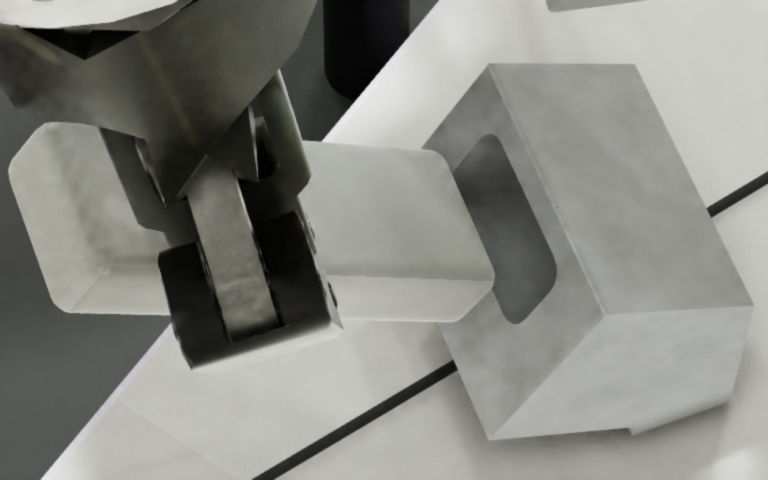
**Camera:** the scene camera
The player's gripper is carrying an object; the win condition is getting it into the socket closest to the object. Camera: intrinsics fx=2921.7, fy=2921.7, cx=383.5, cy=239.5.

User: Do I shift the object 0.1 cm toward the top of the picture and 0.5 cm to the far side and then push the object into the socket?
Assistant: No. That move goes the wrong way. Swing the object's tail end 4° toward the bottom of the picture and 5° to the far side, pivoting on its leading end. Shift the object 0.1 cm toward the top of the picture and 0.5 cm to the near side. Then guide it straight in.
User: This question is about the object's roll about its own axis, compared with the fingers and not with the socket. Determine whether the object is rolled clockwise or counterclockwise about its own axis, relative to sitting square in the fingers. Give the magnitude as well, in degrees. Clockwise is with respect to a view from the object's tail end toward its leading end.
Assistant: 7° counterclockwise
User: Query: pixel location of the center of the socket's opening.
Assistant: (502, 228)
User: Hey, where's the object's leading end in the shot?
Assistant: (453, 236)
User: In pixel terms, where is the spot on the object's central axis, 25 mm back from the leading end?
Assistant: (372, 232)
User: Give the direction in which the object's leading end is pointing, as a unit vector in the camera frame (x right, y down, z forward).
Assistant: [0.76, 0.04, 0.65]
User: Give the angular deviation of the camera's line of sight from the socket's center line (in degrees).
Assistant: 52
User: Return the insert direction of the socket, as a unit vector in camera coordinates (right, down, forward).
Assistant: [0.81, -0.03, 0.59]
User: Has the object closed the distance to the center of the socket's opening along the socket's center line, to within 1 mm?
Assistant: no
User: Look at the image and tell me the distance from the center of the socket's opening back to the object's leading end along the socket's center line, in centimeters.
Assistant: 1.1
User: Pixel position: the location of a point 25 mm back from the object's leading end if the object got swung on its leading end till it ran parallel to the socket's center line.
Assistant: (367, 239)
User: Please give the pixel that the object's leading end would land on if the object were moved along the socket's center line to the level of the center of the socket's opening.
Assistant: (489, 235)
